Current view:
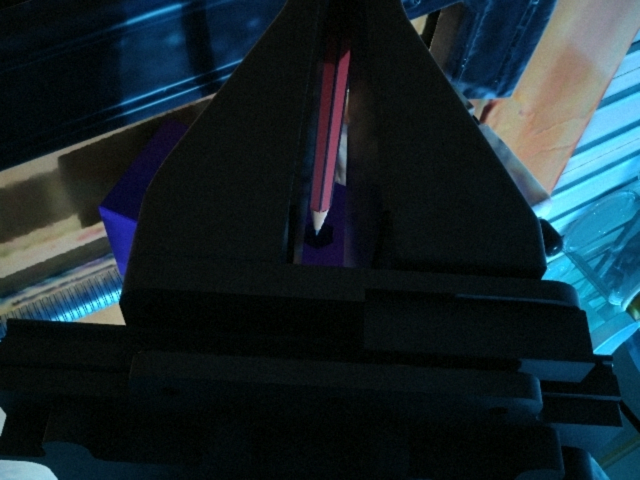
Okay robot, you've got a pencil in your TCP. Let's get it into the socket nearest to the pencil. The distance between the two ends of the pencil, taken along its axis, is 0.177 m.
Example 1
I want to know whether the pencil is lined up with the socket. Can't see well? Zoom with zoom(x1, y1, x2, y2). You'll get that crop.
zoom(260, 170, 380, 290)
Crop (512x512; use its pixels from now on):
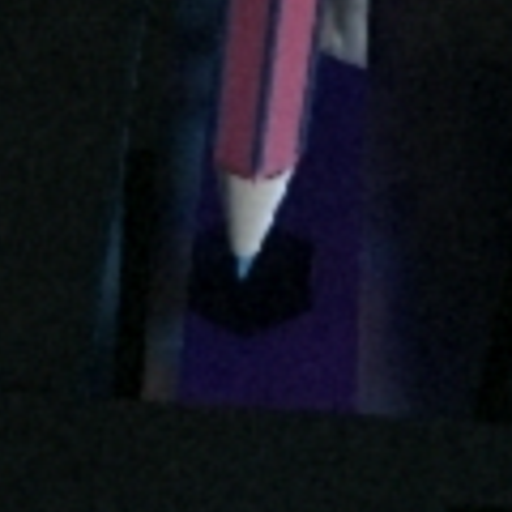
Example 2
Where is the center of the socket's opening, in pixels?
(246, 274)
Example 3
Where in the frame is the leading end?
(240, 275)
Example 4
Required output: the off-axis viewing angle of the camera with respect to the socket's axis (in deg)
34.4 degrees
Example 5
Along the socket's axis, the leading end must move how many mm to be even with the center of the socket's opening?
0.9 mm
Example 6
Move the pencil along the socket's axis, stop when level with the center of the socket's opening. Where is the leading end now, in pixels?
(240, 282)
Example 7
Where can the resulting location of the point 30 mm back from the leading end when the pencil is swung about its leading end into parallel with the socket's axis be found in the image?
(263, 22)
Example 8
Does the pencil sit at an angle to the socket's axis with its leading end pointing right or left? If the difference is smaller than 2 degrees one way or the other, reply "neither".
neither
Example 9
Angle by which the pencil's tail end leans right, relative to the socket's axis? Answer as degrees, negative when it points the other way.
0.7
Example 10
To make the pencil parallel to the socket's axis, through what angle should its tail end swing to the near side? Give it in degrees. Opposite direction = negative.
-6.7
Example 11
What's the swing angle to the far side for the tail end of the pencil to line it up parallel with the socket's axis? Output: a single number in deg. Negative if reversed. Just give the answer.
6.7
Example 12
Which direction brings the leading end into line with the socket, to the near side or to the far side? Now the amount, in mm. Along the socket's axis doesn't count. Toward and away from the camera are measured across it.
far side, 0.8 mm
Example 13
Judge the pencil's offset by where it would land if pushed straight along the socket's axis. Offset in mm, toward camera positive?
0.8 mm
